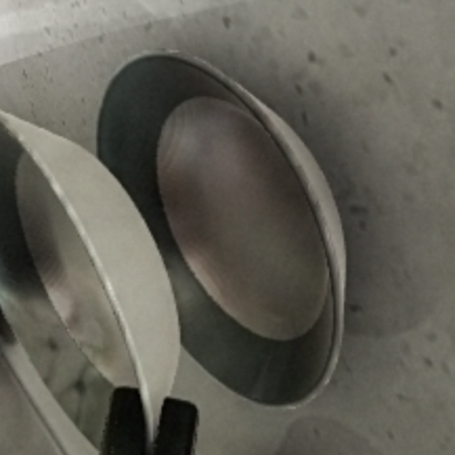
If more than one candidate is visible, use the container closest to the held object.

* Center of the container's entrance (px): (196, 239)
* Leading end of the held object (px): (111, 260)
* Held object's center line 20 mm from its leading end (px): (36, 296)
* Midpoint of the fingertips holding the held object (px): (150, 411)
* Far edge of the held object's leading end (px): (78, 278)
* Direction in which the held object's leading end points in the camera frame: [0.81, -0.45, 0.38]
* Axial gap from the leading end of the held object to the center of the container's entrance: 18 mm
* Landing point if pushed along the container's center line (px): (176, 230)
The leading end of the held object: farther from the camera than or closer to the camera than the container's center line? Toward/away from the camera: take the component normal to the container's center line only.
Farther
